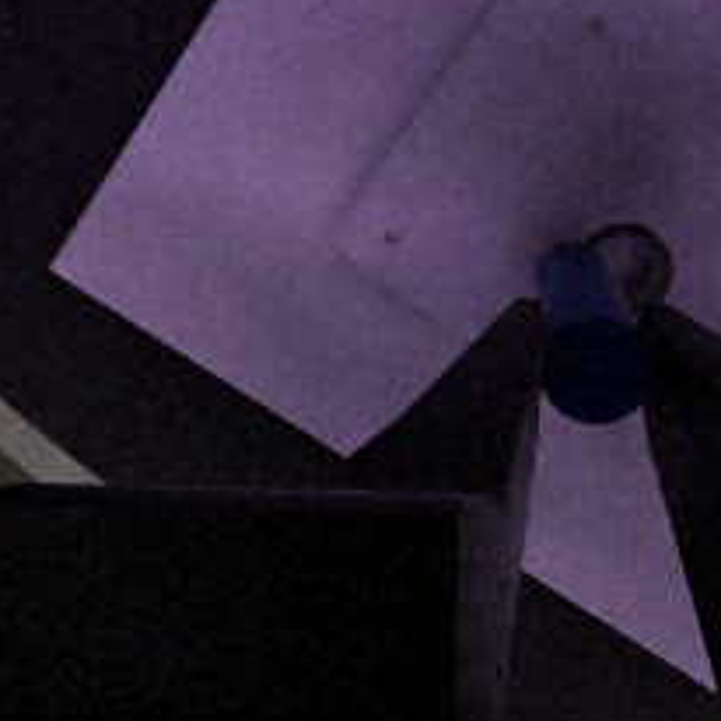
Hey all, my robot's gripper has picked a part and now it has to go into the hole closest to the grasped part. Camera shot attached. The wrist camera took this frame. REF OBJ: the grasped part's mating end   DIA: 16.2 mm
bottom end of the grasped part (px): (570, 278)
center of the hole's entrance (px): (623, 272)
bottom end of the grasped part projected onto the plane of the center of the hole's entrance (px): (569, 274)
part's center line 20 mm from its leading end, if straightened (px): (578, 315)
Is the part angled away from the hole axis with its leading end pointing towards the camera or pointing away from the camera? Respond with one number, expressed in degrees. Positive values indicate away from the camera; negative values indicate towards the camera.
+4
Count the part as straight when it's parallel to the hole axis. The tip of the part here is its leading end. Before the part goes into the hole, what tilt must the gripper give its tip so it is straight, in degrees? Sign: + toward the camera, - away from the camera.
+4°
